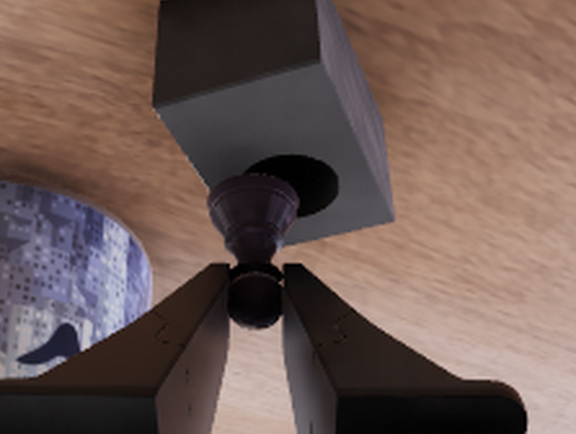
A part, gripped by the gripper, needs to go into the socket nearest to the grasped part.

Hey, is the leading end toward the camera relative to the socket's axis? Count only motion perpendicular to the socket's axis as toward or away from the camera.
Yes

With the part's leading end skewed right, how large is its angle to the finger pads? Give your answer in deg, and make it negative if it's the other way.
-2

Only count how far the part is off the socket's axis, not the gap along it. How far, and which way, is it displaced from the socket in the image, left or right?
8.1 mm left

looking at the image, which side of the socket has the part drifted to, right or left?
left
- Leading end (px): (252, 202)
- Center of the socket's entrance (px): (288, 187)
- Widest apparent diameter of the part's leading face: 92 px
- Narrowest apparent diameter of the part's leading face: 57 px
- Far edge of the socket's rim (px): (289, 218)
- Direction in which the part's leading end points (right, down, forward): [-0.02, -0.82, 0.57]
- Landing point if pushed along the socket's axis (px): (252, 176)
